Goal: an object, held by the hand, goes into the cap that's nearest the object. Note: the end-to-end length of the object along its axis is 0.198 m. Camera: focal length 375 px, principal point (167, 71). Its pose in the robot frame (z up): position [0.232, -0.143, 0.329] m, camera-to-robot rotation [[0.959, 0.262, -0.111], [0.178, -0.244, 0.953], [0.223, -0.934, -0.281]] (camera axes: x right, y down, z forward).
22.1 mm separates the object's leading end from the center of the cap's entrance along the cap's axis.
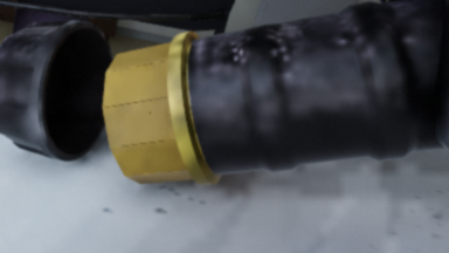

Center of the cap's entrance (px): (84, 91)
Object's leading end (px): (135, 116)
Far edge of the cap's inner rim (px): (111, 96)
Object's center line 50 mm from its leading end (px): (280, 94)
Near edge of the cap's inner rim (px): (46, 84)
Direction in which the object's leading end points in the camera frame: [-0.93, 0.17, 0.32]
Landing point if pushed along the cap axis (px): (80, 108)
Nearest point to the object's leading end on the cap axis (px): (138, 98)

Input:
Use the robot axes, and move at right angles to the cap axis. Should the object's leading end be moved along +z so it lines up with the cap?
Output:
Yes

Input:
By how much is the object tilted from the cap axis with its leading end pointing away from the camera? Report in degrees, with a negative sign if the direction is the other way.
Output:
+3

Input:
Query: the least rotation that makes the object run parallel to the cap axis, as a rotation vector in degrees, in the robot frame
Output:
[3, 15, -2]

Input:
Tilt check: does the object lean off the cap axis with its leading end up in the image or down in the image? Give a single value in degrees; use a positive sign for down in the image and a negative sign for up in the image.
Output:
+15

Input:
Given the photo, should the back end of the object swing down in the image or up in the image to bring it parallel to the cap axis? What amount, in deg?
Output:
Down, 15°

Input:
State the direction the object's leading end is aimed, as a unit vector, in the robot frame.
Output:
[-0.88, 0.09, -0.46]
